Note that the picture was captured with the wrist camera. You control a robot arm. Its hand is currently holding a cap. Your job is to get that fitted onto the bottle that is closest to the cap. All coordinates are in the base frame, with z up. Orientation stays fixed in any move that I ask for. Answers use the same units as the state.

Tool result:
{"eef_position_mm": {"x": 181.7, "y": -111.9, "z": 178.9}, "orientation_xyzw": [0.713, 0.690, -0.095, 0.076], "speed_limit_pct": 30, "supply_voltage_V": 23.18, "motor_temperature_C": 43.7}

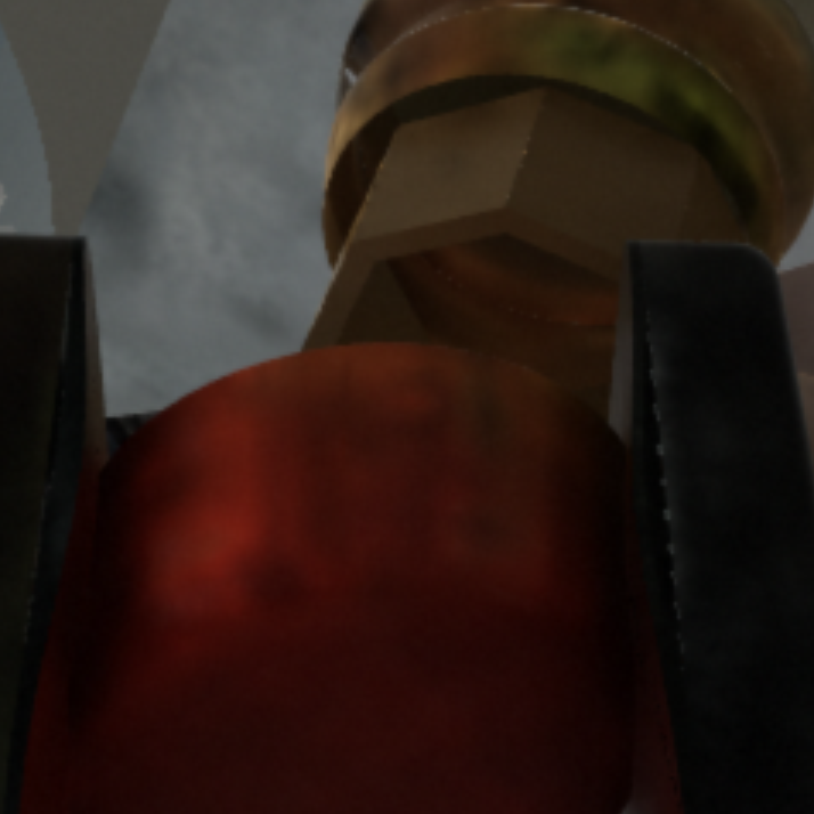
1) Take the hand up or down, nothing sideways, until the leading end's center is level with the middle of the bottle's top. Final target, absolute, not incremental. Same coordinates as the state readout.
{"x": 181.7, "y": -111.9, "z": 163.1}

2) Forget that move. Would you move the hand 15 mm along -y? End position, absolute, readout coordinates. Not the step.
{"x": 181.7, "y": -126.9, "z": 178.9}
